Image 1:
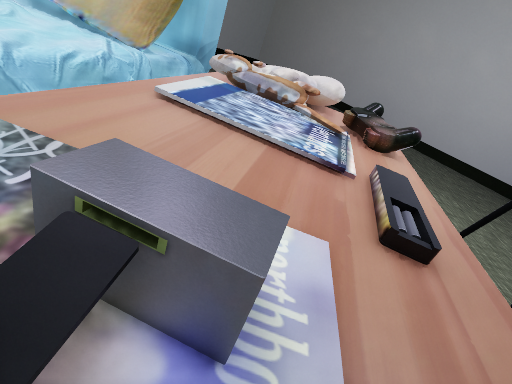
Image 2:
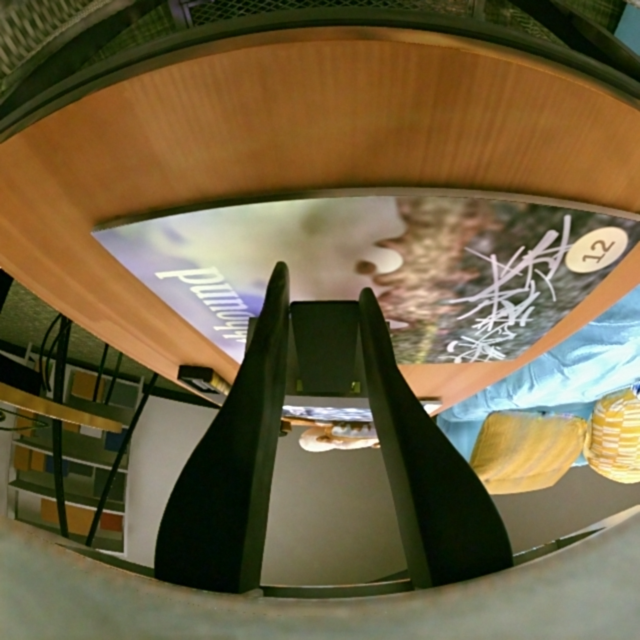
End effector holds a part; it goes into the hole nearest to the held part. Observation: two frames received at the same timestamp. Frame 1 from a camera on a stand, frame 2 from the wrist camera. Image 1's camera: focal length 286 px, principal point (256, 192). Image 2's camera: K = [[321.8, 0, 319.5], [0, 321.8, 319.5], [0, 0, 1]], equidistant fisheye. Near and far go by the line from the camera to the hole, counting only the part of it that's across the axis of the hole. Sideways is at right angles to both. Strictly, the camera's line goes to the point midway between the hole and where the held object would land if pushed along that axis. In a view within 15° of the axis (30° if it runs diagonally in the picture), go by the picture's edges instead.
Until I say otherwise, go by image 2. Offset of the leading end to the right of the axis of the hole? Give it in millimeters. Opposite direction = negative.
-0.5
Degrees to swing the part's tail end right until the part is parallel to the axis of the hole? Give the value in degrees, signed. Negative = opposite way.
2
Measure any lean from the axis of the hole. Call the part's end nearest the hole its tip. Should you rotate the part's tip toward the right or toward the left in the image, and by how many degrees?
Toward the left, 2°
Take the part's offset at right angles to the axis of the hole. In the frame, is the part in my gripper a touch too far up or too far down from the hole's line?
down
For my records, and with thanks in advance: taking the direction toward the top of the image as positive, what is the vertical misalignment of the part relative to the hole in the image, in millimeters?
-3.8 mm
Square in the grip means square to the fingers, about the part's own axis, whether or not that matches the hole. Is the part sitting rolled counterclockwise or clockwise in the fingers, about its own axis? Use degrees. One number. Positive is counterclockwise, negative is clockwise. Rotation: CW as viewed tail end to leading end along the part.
0
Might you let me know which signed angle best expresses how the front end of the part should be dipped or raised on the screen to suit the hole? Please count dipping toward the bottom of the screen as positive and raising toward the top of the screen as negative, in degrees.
-17°
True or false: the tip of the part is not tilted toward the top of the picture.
True
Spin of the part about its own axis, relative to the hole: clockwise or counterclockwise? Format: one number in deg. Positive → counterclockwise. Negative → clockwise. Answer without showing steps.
2
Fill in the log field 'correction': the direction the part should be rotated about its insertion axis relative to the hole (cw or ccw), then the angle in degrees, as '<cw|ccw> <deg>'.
cw 2
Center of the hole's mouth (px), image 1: (119, 224)
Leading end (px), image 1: (103, 227)
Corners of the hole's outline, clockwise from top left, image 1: (82, 200), (158, 237), (156, 249), (82, 212)
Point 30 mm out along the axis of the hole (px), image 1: (28, 287)
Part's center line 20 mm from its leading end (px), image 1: (46, 285)
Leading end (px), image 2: (327, 390)
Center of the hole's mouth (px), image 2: (328, 386)
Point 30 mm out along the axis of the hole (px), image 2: (329, 372)
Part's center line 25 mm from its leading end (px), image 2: (326, 365)
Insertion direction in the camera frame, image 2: [0.01, 0.41, 0.91]
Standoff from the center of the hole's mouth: 7.3 mm
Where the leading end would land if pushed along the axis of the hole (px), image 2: (327, 393)
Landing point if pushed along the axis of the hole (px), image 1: (121, 215)
